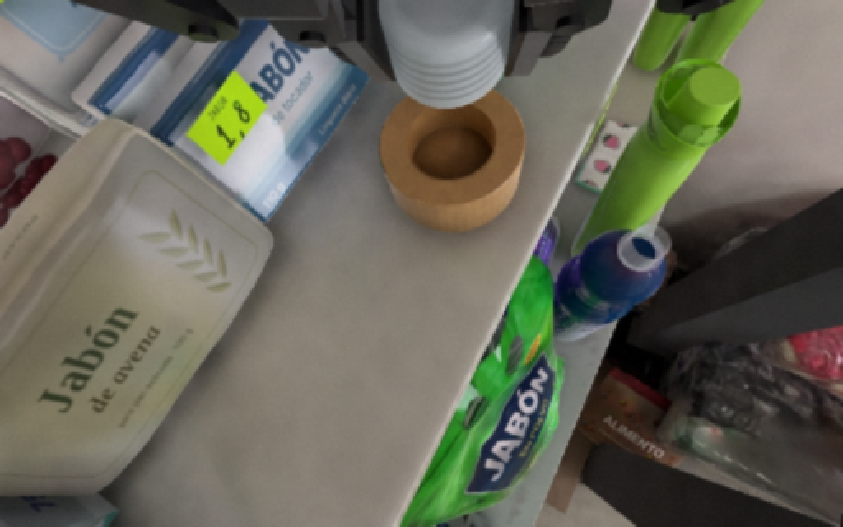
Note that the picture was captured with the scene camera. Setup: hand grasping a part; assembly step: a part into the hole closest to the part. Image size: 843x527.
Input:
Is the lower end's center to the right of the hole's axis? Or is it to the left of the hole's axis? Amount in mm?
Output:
Right, 1.9 mm

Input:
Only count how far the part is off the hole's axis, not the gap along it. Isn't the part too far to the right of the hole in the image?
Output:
Yes
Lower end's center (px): [449, 53]
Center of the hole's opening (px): [450, 139]

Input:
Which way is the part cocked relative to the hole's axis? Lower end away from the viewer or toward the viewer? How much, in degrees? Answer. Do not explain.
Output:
Away, 12°

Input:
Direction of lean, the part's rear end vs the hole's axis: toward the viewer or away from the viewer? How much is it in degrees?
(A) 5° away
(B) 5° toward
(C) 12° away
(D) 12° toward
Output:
D
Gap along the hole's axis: 36.7 mm
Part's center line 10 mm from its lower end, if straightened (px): [446, 20]
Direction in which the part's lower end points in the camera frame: [0.13, 0.11, 0.99]
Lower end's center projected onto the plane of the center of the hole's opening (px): [455, 137]
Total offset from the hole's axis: 2.0 mm
